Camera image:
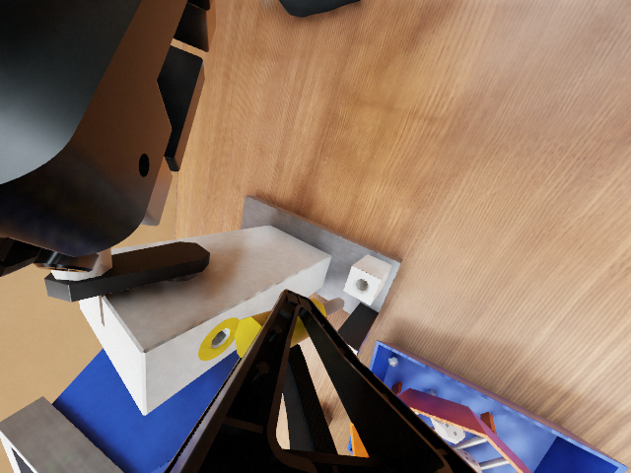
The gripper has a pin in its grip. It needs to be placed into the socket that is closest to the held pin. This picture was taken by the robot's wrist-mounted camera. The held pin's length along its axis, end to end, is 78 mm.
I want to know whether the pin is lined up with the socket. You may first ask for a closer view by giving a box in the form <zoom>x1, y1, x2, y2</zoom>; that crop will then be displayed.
<zoom>300, 260, 400, 360</zoom>
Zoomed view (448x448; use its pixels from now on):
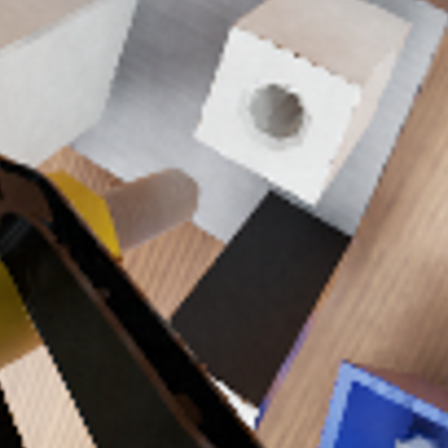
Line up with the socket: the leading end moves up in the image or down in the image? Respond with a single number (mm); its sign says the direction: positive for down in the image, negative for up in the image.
-2.2
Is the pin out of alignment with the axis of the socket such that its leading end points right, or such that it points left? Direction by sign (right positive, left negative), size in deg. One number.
2
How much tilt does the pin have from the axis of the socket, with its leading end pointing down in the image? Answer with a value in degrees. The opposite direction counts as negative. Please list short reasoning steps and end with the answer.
Leading end at (188, 189)
20 mm back along its center line: (125, 216)
If it were straight, that would be at (126, 254)
The difference has a component of 34.1 px up in the image
At about 6.96 px/mm, that's 34.1 / 6.96 = 4.9 mm
Its tail end leans asin(4.9 / 20) = 14° that way, so its leading end points down in the image
So: 14
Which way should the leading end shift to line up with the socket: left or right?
Right
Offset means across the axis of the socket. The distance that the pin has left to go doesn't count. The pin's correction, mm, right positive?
3.5 mm
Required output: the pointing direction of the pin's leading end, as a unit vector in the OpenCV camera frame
[0.53, 0.10, 0.84]
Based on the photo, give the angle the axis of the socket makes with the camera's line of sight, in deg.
29°
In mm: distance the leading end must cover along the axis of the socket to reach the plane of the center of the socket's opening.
28.2 mm
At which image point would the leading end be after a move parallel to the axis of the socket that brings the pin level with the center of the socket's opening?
(253, 122)
